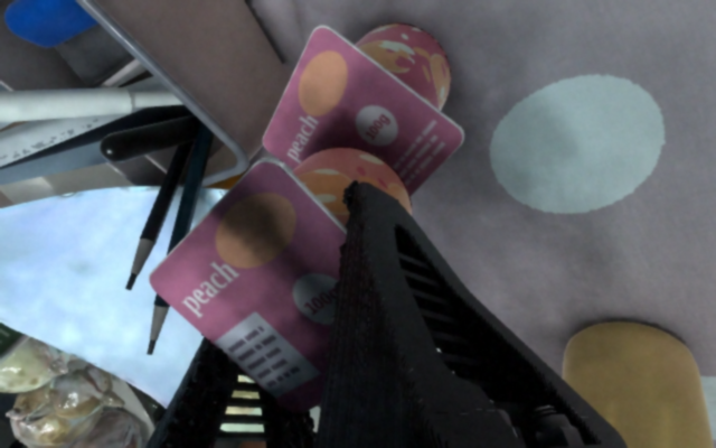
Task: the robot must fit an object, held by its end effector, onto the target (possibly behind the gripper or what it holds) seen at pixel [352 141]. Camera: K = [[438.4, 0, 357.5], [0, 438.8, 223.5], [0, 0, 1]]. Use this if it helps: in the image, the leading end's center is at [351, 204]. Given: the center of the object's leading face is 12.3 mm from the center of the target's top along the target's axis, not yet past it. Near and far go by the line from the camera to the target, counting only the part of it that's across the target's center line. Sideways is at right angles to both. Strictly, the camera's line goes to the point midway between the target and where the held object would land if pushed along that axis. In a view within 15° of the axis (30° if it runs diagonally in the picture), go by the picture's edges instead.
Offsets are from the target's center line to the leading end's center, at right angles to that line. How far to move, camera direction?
16 mm toward the camera.
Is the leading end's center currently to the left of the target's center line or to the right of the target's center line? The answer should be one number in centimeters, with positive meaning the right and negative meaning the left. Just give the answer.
1.3
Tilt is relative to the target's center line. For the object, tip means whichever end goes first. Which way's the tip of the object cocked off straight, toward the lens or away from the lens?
Away
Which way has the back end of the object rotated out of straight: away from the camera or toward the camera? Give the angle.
Toward the camera, 13.6°
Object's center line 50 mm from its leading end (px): [302, 278]
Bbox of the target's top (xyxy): [257, 17, 471, 231]
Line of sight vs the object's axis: 31.2°
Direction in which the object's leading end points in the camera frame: [0.27, -0.47, 0.84]
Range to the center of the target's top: 16.9 cm
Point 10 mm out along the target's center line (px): [342, 155]
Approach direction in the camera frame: [0.36, -0.63, 0.69]
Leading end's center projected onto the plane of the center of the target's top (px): [362, 186]
